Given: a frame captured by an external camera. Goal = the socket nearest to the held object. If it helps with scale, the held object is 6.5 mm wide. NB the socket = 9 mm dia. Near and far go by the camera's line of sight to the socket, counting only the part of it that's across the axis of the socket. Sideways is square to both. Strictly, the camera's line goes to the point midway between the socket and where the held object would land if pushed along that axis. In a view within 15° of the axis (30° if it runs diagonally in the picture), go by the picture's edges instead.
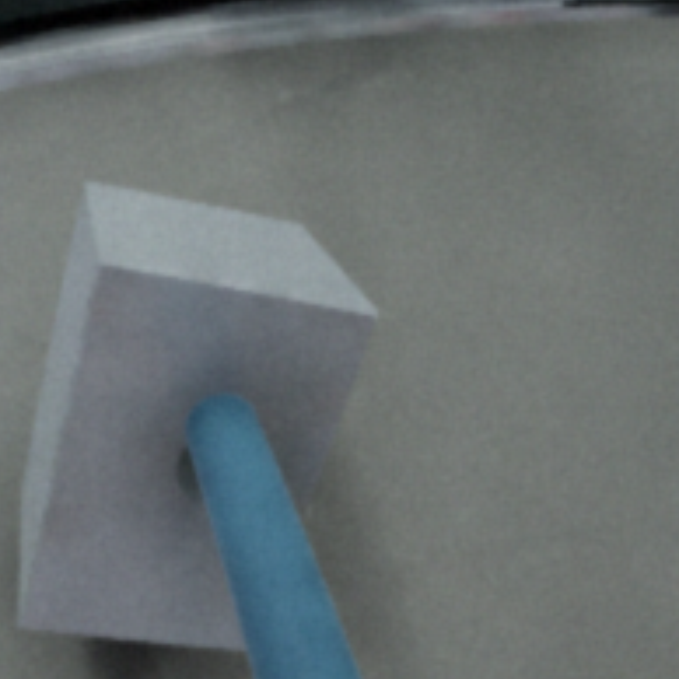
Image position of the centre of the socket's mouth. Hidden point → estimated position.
[223, 468]

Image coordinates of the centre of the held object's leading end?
[218, 419]

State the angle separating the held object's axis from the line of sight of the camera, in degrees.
34.6

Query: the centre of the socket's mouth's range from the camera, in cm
8.4 cm

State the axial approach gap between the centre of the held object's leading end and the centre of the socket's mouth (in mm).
0.4

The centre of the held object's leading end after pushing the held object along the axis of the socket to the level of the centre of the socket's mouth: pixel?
[217, 417]

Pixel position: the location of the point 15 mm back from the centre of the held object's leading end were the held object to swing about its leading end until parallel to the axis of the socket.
[252, 515]

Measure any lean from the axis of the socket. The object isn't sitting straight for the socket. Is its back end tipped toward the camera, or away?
Away

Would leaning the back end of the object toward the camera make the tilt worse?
No

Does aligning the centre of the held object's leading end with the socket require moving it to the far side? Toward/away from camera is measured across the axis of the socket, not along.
yes

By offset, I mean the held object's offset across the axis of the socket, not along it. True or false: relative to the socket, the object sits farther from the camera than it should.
False
